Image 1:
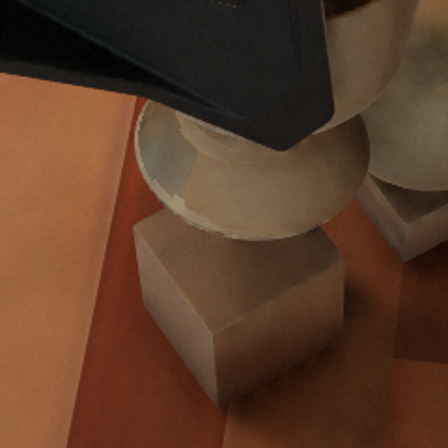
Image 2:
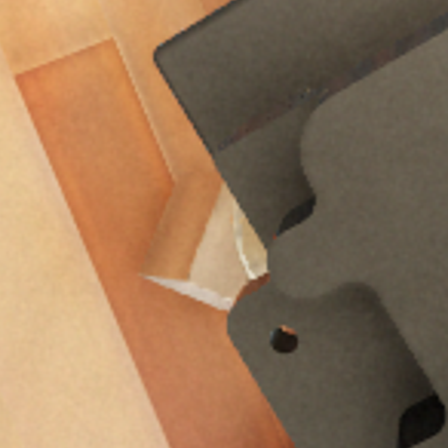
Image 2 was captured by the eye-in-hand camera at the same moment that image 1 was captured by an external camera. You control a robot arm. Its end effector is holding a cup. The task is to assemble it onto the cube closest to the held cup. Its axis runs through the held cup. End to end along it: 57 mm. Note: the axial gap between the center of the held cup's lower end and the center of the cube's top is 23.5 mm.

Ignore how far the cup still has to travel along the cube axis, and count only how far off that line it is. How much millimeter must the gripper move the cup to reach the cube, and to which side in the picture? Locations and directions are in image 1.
3 mm to the left

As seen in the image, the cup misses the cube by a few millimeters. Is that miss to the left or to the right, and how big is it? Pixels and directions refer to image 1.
To the right, 3 mm

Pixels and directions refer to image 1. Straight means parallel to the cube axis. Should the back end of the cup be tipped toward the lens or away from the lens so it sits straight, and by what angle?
Toward the lens, 5°

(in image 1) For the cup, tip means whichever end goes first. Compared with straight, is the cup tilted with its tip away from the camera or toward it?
It's tilted with its tip toward the camera.

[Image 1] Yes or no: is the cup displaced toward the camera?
No

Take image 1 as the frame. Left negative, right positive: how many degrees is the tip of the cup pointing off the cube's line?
-5°
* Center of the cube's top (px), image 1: (237, 241)
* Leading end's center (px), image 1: (251, 150)
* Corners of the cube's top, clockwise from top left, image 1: (130, 222), (264, 151), (346, 259), (208, 336)
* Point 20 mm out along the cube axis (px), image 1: (234, 181)
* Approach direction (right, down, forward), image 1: [0.02, 0.57, 0.82]
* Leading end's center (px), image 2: (305, 222)
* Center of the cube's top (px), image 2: (253, 243)
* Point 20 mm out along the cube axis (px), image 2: (296, 245)
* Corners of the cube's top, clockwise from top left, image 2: (230, 166), (314, 211), (276, 321), (184, 280)
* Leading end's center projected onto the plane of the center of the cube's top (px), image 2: (254, 222)
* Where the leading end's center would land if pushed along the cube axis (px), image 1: (254, 221)
